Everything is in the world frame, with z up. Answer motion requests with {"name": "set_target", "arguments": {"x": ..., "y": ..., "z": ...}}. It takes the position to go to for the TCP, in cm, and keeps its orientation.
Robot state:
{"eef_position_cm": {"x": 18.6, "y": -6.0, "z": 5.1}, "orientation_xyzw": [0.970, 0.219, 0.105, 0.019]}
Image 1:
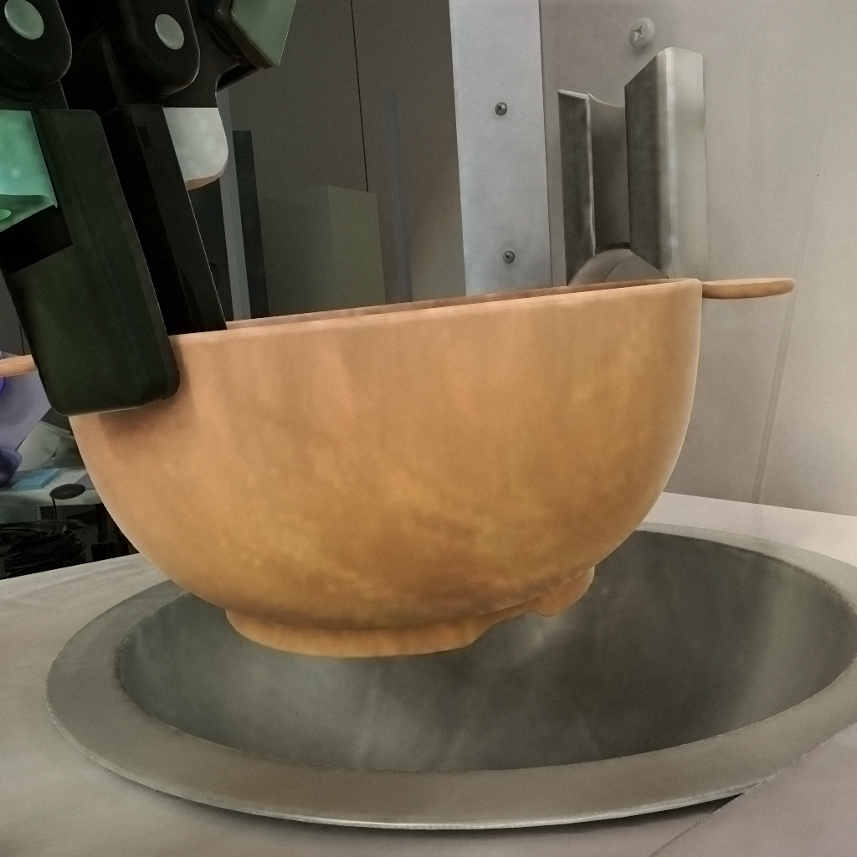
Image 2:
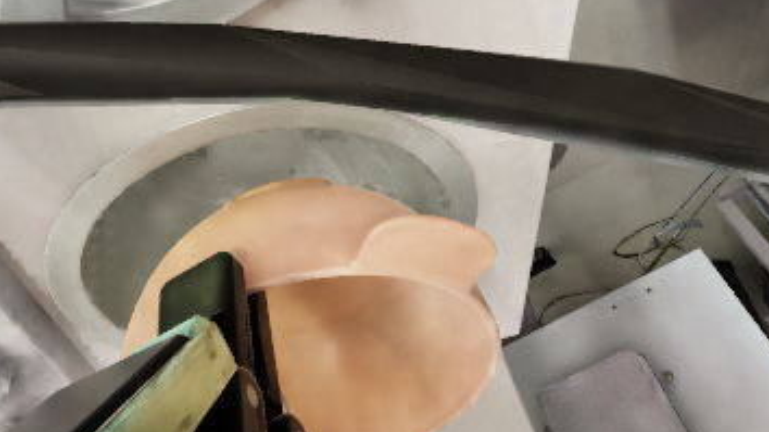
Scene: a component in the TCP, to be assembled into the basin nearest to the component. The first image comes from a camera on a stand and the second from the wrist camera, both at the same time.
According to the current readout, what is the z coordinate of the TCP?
5.1

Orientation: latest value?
[0.970, 0.219, 0.105, 0.019]

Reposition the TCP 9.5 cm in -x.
{"name": "set_target", "arguments": {"x": 9.1, "y": -6.0, "z": 5.1}}
